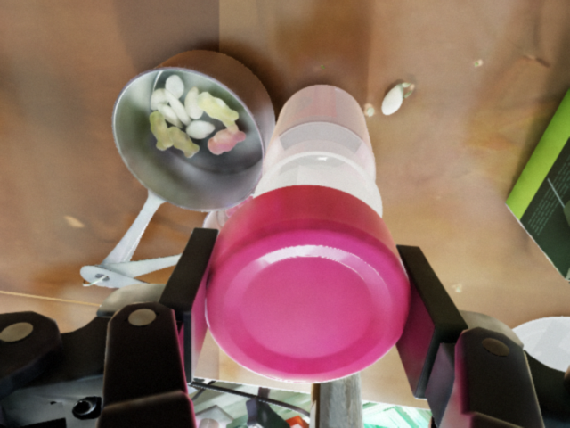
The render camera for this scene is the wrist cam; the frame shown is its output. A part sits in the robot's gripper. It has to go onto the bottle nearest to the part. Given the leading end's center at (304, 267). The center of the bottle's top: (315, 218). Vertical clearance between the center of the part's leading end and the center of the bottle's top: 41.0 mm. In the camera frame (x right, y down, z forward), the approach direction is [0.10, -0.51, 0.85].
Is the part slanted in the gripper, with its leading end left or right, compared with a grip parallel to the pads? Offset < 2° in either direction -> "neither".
neither

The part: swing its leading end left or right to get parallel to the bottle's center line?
Right

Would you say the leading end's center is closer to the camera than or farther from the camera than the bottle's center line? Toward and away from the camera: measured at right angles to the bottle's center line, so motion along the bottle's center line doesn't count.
Closer

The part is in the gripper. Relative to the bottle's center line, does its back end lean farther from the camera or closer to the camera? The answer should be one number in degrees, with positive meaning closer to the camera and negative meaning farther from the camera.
3
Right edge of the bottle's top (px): (379, 222)
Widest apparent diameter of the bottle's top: 126 px
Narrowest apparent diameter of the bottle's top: 107 px
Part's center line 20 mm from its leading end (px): (307, 315)
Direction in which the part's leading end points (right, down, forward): [0.01, -0.47, 0.88]
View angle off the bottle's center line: 31°
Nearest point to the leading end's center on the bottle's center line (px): (311, 289)
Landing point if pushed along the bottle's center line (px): (309, 199)
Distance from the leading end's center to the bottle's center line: 8.4 mm
